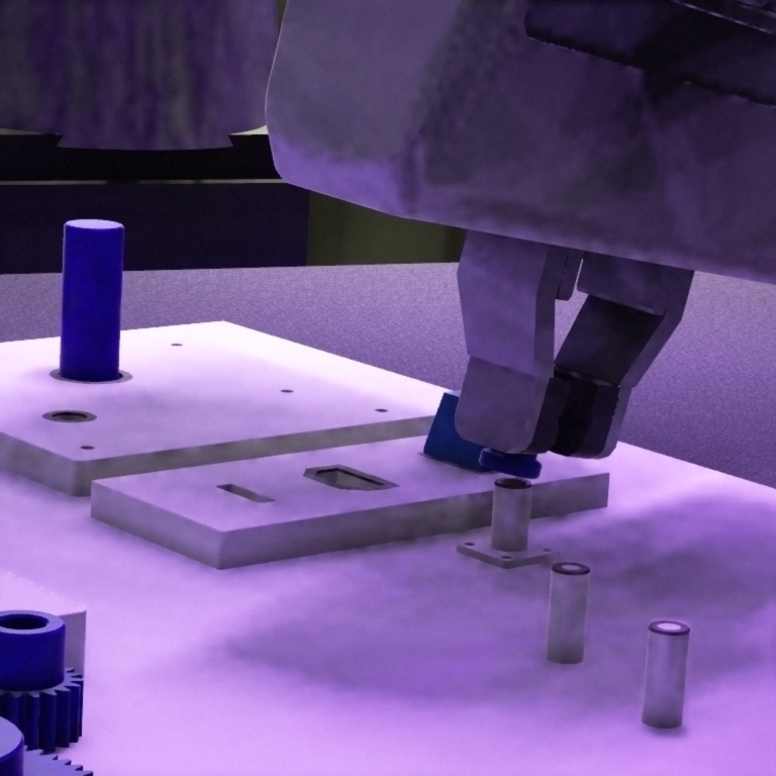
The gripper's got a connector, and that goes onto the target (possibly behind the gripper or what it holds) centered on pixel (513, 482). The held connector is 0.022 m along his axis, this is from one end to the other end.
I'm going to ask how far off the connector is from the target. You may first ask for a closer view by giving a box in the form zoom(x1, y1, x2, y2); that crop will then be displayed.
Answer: zoom(490, 420, 600, 530)
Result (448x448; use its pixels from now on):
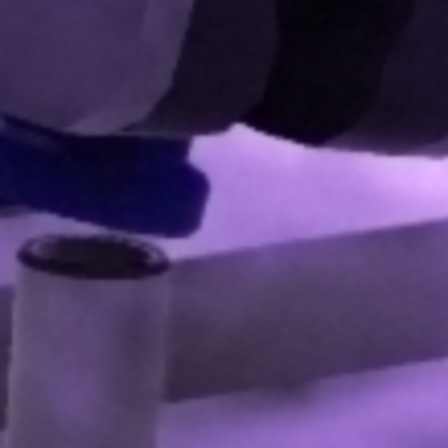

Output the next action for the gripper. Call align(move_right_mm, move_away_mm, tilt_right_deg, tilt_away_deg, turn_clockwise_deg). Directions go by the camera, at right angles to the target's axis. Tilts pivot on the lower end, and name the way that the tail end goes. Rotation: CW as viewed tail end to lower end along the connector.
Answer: align(1.2, 1.7, -10, -7, 0)

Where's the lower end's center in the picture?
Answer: (75, 205)

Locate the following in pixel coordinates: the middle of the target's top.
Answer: (94, 250)

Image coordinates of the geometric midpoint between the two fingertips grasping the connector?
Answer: (165, 138)

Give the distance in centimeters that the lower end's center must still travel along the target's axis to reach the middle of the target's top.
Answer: 0.29 cm

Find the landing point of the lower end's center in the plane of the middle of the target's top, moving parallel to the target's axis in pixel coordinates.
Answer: (71, 257)
